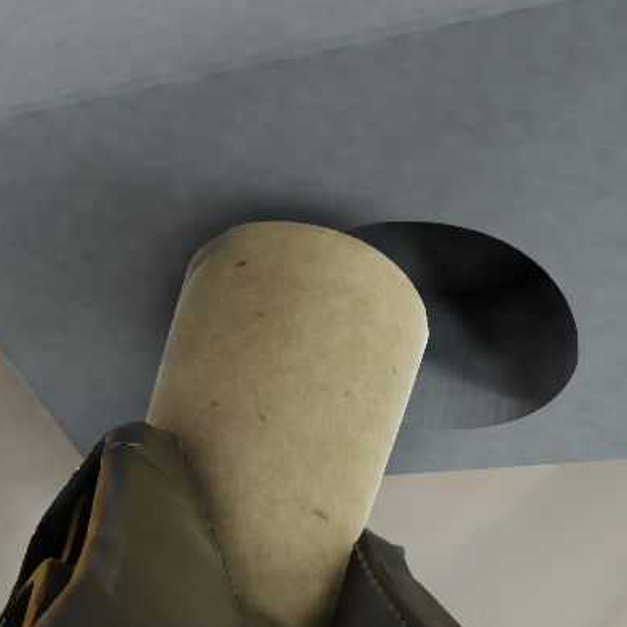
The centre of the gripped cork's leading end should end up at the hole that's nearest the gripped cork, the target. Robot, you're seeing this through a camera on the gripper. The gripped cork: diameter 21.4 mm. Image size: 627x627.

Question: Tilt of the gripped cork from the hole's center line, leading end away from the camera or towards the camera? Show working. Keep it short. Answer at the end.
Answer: If it were straight, the gripped cork would be seen about 48° from end-on
It's seen about 52° from end-on
Its tail end leans 52 - 48 = 4° away from the camera, so its leading end points towards the camera
Answer: Towards
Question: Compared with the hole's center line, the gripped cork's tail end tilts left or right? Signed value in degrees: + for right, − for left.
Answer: 0
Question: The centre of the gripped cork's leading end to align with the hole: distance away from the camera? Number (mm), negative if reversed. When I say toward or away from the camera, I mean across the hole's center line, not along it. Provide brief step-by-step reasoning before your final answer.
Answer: Leading end at [307, 305], hole at [429, 332]
Gap along the axis ≈ 1.7 mm
Pushed straight in, it lands at [312, 291]
Its miss has a component of 10.7 px towards the camera
Scale that way ≈ 7.75 px/mm
Offset = 10.7 / 7.75 = 1.4 mm
Answer: 1.4
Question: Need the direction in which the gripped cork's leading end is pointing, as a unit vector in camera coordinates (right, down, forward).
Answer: [0.20, -0.69, 0.69]
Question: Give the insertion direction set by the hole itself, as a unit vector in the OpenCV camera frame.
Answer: [0.19, -0.64, 0.74]
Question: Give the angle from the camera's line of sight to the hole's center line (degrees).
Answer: 48
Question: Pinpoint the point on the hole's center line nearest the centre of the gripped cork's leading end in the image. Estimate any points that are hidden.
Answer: [426, 346]
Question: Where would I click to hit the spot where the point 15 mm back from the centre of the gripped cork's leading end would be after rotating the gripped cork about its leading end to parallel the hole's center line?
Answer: [264, 444]
